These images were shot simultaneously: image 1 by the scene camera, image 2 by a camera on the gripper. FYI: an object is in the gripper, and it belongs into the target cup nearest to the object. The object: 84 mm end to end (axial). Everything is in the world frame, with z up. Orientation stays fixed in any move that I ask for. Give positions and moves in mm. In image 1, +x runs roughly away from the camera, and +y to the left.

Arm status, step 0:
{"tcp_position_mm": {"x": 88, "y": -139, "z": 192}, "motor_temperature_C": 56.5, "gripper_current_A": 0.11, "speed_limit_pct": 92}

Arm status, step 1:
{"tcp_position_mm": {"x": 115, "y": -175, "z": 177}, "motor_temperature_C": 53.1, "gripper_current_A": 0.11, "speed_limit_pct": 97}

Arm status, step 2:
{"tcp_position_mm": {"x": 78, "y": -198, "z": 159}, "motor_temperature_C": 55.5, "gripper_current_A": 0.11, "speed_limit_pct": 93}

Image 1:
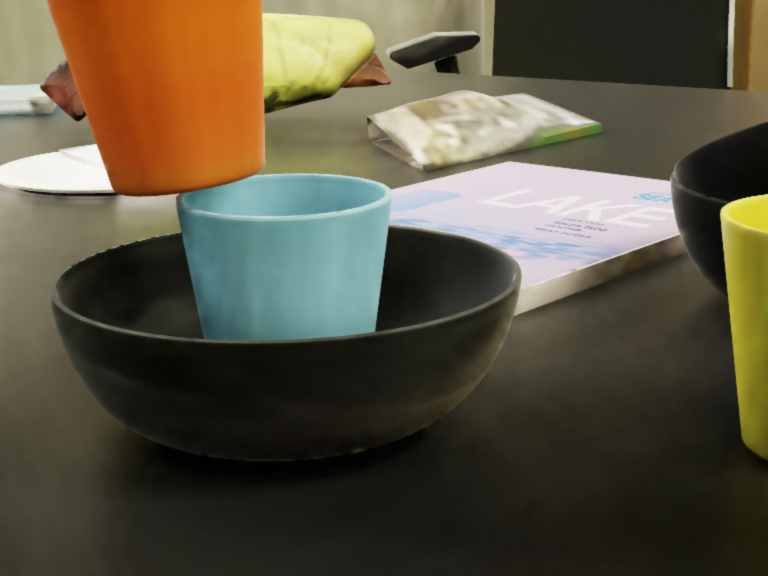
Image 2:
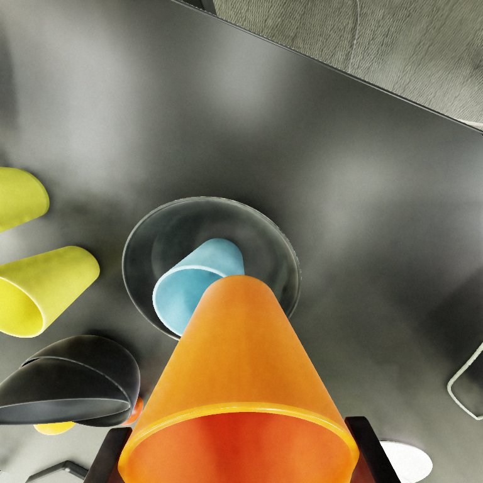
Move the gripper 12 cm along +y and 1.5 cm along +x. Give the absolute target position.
{"x": 93, "y": -78, "z": 159}

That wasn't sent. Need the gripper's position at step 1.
{"x": 115, "y": -175, "z": 177}

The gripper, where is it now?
{"x": 78, "y": -198, "z": 159}
